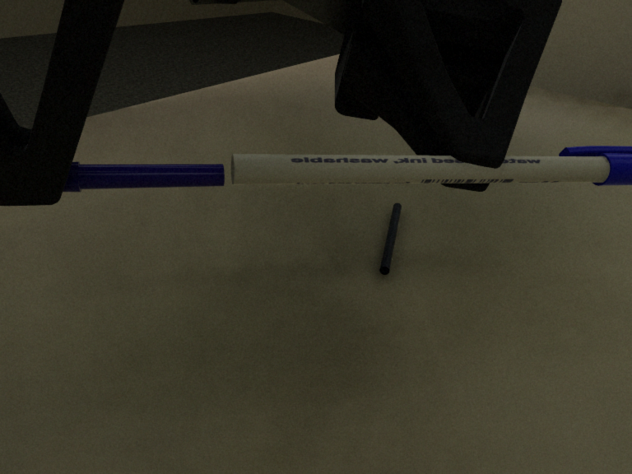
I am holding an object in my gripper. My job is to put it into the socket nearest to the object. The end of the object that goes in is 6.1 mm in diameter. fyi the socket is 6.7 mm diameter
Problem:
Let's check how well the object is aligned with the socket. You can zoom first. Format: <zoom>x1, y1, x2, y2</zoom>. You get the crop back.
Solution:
<zoom>120, 80, 260, 220</zoom>
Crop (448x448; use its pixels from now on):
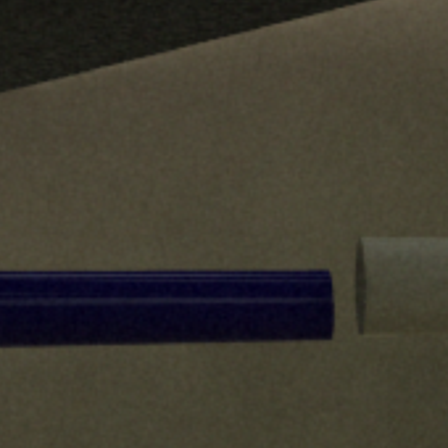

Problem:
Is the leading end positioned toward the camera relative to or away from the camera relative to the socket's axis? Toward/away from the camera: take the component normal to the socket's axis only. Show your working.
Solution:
Leading end at x=330, y=305, socket at x=360, y=286
Gap along the axis ≈ 2.2 mm
Pushed straight in, it lands at x=356, y=305
Its miss has a component of 4.3 px away from the camera
Scale that way ≈ 1.4 px/mm
Offset = 4.3 / 1.4 = 3.1 mm
=> Away

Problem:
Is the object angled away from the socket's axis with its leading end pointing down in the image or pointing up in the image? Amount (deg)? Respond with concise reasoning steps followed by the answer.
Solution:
Leading end at x=330, y=305
20 mm back along its center line: x=85, y=308
If it were straight, that would be at x=85, y=305
The difference has a component of 2.6 px down in the image
At about 12.21 px/mm, that's 2.6 / 12.21 = 0.2 mm
Its rear end leans asin(0.2 / 20) = 1° that way, so its leading end points up in the image
=> Up, 1°

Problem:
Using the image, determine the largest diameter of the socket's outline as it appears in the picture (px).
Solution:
81 px

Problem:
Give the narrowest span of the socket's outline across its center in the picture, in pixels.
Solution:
10 px

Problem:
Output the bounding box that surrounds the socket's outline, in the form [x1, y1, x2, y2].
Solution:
[355, 246, 365, 327]

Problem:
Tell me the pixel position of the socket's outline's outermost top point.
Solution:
x=359, y=245

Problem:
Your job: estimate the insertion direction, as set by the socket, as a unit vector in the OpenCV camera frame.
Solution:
[0.97, -0.03, 0.26]

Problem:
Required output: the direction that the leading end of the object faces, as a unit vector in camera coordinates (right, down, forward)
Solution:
[0.97, -0.04, 0.26]
